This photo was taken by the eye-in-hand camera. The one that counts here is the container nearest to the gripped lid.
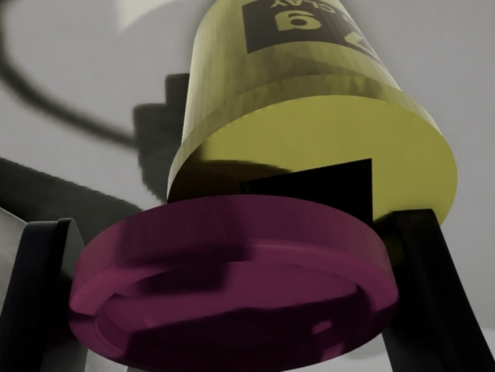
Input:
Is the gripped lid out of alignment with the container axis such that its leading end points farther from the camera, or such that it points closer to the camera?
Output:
Closer
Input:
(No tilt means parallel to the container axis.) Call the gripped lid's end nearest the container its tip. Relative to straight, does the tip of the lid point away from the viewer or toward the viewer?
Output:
toward
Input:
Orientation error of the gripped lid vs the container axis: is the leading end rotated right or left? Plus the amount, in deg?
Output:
Right, 1°
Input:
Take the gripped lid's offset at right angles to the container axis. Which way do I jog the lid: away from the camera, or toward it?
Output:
toward
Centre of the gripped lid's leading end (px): (232, 284)
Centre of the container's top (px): (310, 213)
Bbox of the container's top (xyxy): [165, 94, 457, 294]
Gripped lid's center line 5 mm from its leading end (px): (234, 313)
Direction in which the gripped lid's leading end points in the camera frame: [-0.05, -0.76, 0.65]
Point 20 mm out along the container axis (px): (337, 330)
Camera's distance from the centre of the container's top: 8.0 cm
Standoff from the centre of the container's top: 5 mm
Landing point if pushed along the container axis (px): (230, 259)
